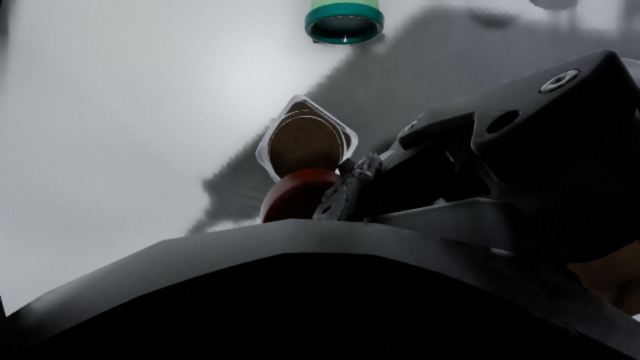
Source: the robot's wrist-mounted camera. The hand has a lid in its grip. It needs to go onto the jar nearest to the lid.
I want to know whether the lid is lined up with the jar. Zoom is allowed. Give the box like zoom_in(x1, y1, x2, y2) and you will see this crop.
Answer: zoom_in(140, 0, 490, 350)
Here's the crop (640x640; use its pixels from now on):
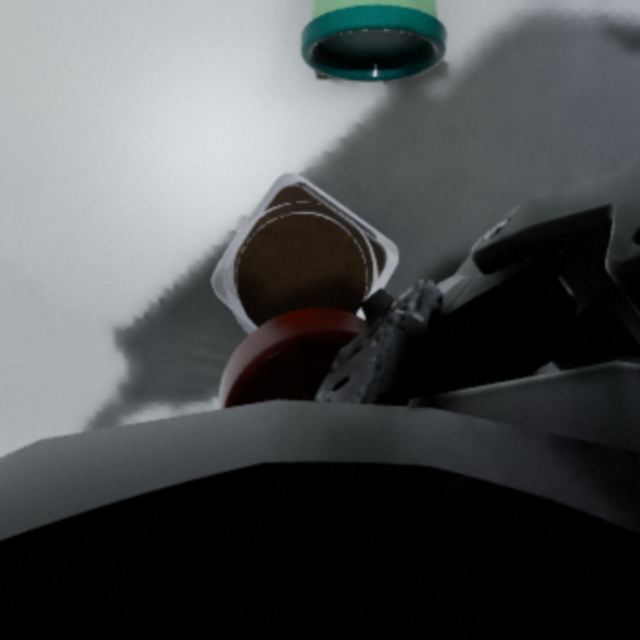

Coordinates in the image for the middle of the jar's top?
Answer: (301, 280)

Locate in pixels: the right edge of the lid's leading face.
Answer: (402, 387)

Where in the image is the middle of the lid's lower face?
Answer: (312, 395)

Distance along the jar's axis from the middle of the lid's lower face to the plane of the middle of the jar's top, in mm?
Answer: Can't tell exactly from nearly end-on: roughly 6 to 22 mm. A look from the side would settle it.

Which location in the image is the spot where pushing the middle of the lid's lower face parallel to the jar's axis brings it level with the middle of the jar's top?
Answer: (313, 382)

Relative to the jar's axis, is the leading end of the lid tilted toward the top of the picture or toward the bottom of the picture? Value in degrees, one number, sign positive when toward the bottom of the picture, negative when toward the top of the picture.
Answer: -10

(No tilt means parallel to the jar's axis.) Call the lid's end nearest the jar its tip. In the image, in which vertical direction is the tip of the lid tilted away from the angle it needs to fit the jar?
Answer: Up

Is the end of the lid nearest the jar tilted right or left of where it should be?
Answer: left

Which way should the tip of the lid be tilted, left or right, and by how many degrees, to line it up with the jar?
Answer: Right, 10 degrees

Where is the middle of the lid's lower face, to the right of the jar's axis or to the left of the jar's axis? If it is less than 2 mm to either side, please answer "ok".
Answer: Right

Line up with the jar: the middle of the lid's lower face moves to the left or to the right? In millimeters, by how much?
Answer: Left, 2.8 mm

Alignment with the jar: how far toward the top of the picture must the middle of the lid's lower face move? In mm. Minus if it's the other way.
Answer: 26.0

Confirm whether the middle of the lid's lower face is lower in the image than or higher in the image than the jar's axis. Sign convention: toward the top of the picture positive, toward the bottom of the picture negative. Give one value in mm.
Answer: -26.0
